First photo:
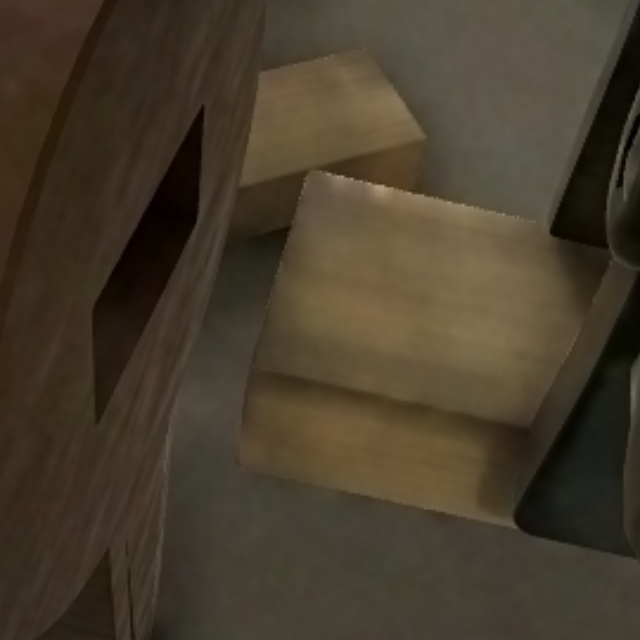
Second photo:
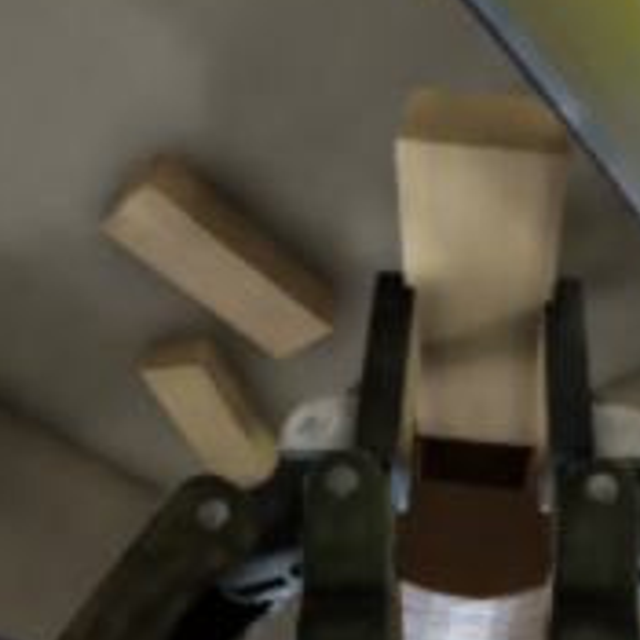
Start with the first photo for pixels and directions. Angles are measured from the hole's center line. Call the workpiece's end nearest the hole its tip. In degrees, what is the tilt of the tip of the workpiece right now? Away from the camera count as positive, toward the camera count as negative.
-3°

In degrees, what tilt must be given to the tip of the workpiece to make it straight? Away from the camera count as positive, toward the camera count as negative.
+3°

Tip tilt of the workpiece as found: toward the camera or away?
As found, the tip is tilted 3° toward the camera.

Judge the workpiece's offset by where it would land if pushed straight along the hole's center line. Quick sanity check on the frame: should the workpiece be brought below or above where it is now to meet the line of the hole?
Above

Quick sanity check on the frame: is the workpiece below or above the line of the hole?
Below

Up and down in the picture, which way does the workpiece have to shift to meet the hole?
Up

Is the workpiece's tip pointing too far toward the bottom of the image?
Yes

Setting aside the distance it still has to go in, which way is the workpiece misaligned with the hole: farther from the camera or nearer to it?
Farther
